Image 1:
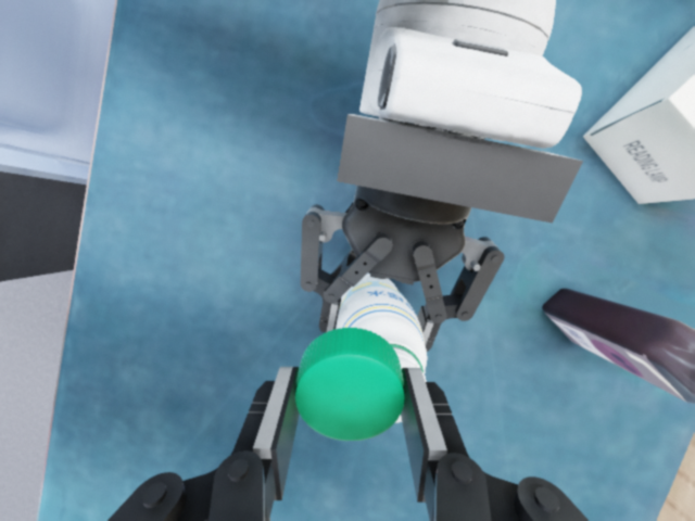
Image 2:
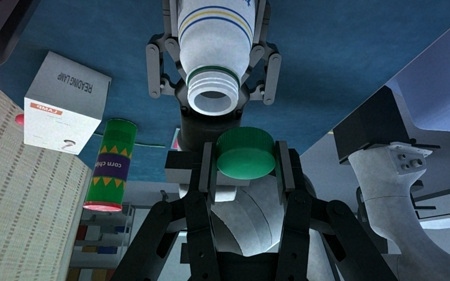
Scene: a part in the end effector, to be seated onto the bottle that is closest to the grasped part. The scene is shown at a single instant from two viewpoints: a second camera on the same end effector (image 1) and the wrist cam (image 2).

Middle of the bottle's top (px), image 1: (392, 392)
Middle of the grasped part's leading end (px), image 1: (350, 370)
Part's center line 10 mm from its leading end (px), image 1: (349, 387)
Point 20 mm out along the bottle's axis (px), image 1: (399, 416)
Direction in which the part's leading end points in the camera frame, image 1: [0.02, -0.33, 0.94]
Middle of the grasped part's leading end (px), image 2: (245, 145)
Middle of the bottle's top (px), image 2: (212, 102)
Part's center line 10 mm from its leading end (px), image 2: (245, 157)
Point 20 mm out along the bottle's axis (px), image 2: (211, 128)
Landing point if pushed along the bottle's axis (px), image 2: (244, 118)
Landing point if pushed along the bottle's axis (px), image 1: (350, 348)

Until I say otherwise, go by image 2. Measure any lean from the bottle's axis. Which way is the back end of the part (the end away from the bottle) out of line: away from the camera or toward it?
Toward it

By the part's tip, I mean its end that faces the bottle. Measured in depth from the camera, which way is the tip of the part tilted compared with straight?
Away from the camera

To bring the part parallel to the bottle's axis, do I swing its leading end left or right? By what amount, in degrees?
1° left

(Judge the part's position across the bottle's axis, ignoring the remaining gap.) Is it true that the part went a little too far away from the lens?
Yes

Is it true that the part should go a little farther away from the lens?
No

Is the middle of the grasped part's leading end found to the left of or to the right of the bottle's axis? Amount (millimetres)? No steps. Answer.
23.3 mm right

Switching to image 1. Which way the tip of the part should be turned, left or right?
It should be turned to the left.

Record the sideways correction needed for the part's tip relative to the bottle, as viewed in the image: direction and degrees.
Left, 2°
